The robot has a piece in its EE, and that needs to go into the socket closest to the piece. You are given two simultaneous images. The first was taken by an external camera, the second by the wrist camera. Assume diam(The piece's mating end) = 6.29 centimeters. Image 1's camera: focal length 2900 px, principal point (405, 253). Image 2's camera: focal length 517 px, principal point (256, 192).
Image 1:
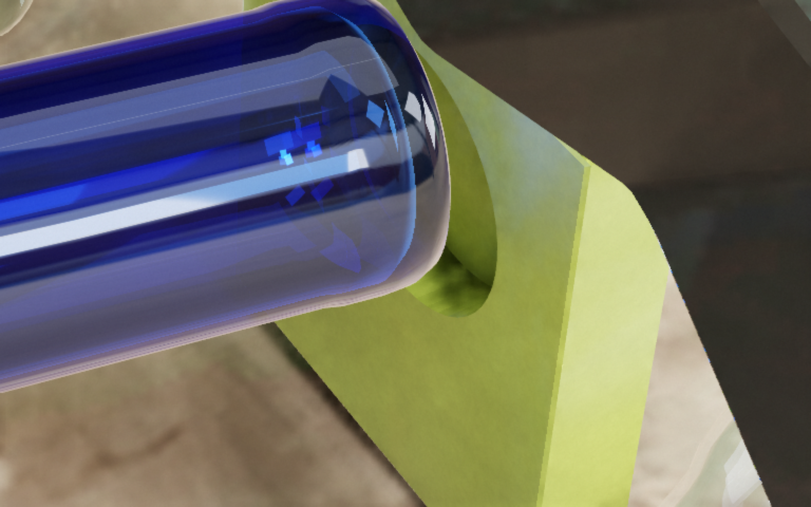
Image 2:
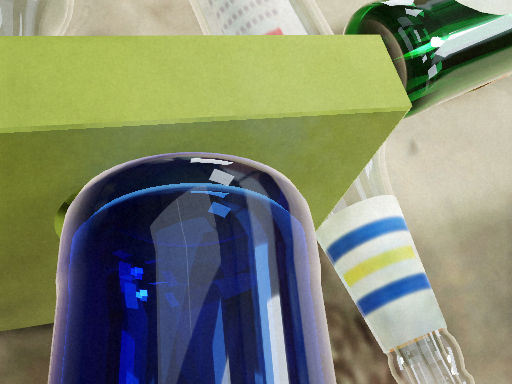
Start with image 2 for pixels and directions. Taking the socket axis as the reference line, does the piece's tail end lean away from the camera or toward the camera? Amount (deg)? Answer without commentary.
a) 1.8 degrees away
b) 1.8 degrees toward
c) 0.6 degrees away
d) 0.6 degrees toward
b
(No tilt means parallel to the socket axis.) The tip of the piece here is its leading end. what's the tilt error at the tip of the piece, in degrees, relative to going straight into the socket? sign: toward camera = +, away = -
-1.8°
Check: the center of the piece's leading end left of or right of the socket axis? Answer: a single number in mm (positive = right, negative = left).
+5.3
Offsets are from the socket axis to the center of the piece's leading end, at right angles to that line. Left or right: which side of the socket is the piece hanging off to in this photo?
right
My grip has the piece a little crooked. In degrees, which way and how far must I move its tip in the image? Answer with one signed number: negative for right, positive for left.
8.4°
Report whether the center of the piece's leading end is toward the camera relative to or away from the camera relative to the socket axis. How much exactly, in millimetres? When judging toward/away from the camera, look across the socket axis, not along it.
15.3 mm toward
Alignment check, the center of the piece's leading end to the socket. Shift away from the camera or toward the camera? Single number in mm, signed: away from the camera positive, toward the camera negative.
+15.3
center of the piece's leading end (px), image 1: (398, 130)
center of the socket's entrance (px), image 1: (409, 172)
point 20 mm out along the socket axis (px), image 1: (328, 204)
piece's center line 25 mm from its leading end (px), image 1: (285, 158)
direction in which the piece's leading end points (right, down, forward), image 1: [0.91, -0.24, 0.34]
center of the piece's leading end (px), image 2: (190, 206)
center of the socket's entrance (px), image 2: (172, 215)
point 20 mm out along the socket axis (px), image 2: (184, 280)
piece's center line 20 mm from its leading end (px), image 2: (192, 278)
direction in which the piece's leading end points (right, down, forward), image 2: [-0.09, -0.87, 0.48]
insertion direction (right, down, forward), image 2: [-0.23, -0.87, 0.44]
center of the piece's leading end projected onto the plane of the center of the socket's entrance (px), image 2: (187, 188)
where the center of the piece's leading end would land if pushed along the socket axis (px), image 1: (420, 121)
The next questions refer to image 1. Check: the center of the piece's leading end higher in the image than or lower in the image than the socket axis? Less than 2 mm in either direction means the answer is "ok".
higher
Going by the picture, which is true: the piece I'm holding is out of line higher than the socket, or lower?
higher
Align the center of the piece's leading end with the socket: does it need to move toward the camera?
no
